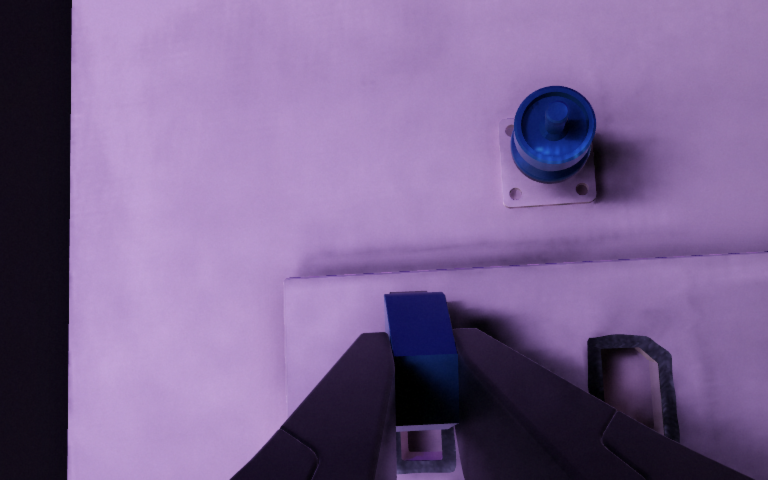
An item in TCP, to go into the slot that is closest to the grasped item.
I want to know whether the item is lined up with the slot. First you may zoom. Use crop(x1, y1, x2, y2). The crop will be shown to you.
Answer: crop(170, 80, 570, 480)
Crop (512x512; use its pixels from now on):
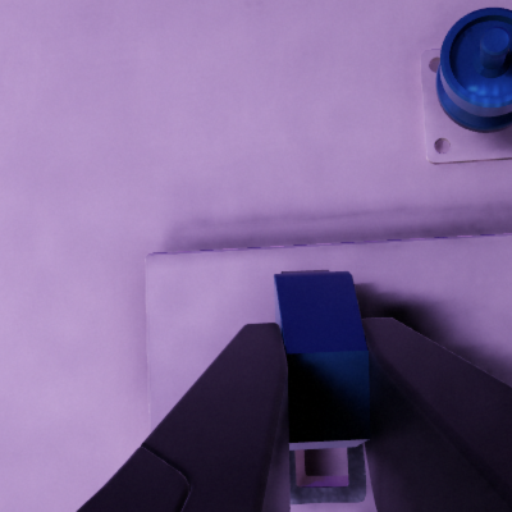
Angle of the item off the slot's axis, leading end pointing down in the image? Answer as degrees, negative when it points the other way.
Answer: -12
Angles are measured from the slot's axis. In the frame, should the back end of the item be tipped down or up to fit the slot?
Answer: up
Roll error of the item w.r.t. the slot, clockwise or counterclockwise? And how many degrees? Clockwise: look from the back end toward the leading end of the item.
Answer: Clockwise, 1 degree
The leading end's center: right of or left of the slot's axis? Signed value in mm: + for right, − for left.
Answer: -0.6
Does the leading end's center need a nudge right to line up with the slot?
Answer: Yes
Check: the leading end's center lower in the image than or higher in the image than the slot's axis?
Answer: Higher
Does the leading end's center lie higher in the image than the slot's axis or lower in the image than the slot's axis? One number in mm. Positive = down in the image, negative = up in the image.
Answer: -11.1
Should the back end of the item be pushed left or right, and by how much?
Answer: Left, 13°
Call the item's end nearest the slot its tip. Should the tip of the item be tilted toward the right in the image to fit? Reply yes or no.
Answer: yes
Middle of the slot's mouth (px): (319, 416)
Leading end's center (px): (307, 338)
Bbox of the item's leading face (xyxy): [281, 269, 332, 406]
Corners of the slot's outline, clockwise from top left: (289, 347), (342, 346), (349, 487), (295, 488)
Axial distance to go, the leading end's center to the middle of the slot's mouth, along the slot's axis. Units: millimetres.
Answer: Hard to tell when looking along the axis: probably 0 to 14 mm. A side view would help.
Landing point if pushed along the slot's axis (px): (314, 336)
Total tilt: 18 degrees
